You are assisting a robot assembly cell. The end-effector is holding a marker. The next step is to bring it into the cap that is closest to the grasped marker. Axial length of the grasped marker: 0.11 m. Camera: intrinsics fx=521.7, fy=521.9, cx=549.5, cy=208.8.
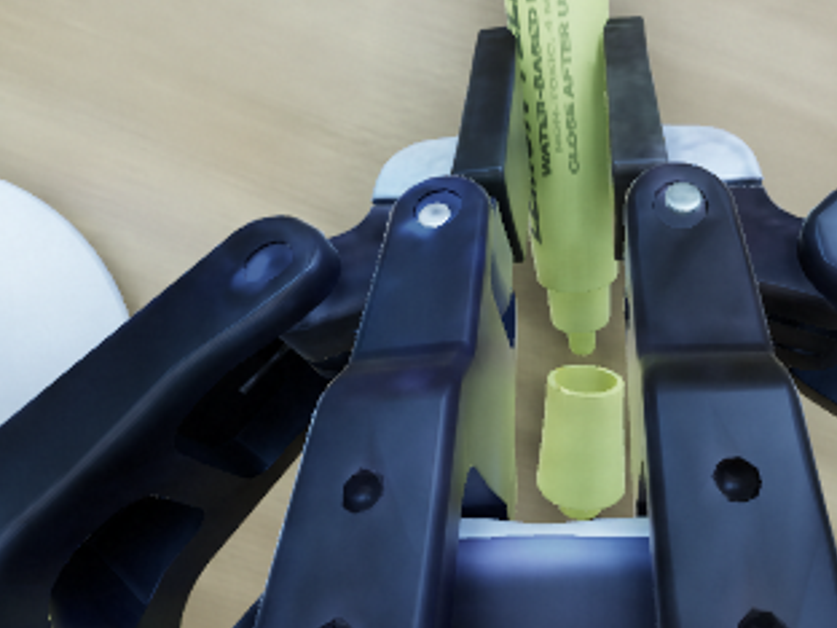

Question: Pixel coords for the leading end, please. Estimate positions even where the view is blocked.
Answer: [583, 356]
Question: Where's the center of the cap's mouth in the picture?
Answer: [585, 379]
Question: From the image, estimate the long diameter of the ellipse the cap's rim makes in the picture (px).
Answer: 63 px
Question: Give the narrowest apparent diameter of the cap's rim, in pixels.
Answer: 26 px
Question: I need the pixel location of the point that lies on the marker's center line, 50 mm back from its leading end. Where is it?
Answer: [565, 122]
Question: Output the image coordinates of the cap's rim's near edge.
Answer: [584, 393]
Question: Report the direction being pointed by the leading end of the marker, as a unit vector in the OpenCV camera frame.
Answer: [0.08, 0.95, 0.31]
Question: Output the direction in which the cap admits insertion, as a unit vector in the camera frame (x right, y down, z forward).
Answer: [-0.04, 1.00, 0.09]
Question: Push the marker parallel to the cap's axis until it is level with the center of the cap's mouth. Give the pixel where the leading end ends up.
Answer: [582, 373]
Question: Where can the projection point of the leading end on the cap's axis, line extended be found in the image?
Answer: [586, 361]
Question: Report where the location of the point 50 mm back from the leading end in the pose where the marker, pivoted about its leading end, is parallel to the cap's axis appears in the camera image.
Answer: [593, 120]
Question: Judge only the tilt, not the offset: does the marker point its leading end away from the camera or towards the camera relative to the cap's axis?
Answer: away
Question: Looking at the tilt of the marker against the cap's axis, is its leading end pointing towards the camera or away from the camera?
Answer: away
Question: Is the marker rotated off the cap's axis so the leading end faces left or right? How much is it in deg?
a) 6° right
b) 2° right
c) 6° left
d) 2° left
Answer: a
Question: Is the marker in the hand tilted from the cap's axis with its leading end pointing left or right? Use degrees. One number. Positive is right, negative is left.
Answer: 6
